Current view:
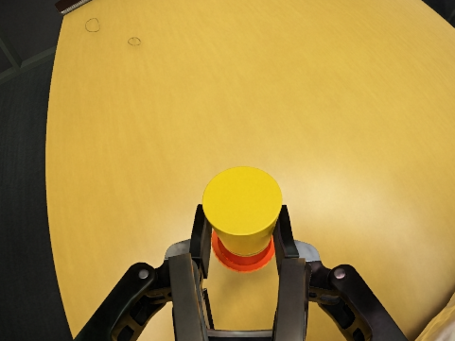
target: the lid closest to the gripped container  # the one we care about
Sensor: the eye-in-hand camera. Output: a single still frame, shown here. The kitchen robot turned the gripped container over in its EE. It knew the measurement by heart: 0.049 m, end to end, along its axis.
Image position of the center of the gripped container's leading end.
(246, 233)
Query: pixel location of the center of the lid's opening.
(244, 239)
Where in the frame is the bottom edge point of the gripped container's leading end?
(246, 257)
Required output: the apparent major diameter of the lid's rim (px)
53
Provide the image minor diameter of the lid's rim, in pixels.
50
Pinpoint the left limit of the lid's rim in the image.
(217, 239)
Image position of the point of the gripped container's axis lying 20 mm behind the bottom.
(244, 221)
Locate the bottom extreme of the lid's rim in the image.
(244, 265)
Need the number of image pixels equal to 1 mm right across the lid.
1.4
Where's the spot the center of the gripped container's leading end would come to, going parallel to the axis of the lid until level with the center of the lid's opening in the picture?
(245, 237)
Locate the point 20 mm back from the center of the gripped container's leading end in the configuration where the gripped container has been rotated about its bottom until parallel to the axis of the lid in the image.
(247, 226)
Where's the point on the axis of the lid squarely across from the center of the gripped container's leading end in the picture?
(245, 235)
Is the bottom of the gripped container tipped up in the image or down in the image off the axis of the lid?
Down
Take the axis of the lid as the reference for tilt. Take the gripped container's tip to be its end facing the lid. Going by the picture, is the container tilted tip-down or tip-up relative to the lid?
tip-down
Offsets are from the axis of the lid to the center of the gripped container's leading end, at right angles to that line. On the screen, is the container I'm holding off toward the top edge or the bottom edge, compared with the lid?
top
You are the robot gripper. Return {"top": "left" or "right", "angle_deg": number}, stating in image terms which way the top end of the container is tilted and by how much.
{"top": "left", "angle_deg": 5}
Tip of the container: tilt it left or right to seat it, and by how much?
Left by 5°
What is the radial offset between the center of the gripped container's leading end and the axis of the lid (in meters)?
0.0016
